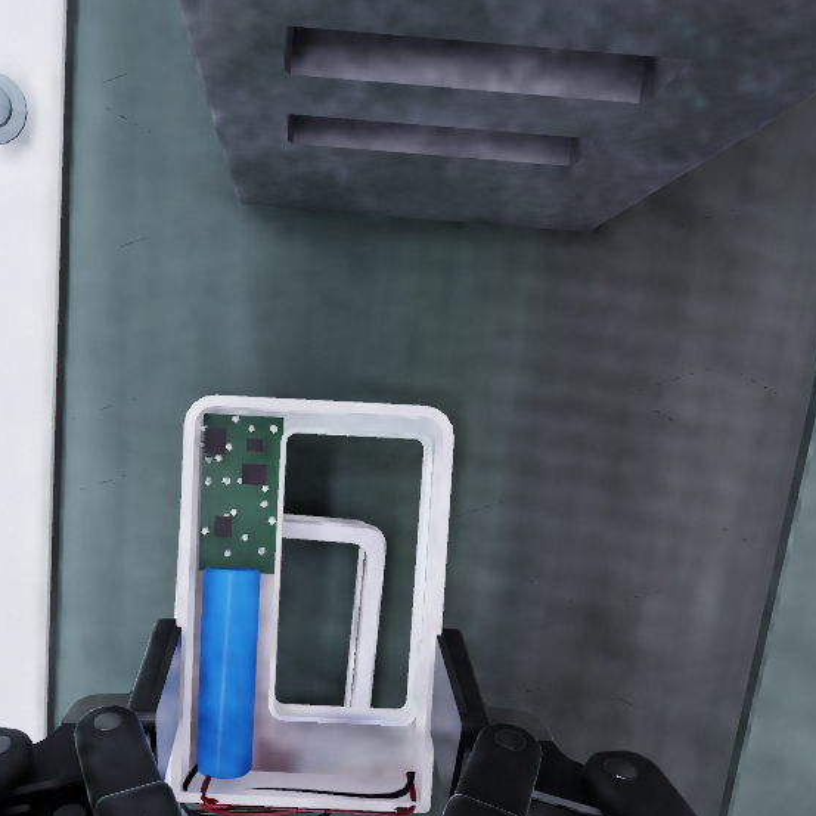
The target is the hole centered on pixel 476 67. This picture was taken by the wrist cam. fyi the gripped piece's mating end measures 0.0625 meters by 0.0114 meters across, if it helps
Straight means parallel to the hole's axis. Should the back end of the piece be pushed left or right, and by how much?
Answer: Left, 2°

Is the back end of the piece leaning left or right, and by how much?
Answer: Right, 2°

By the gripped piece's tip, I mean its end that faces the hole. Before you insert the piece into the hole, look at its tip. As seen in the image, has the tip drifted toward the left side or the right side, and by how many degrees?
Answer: The left side, 2 degrees

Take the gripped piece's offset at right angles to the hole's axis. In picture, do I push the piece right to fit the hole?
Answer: Yes

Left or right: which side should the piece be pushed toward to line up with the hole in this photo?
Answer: right

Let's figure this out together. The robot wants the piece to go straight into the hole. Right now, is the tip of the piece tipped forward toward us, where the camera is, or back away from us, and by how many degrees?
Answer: Back away from us, 4 degrees.

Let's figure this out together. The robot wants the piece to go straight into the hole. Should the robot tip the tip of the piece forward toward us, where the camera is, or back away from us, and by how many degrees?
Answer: Forward toward us, 4 degrees.

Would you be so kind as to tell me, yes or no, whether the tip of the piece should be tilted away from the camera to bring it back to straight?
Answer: No

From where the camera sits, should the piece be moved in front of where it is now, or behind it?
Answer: in front
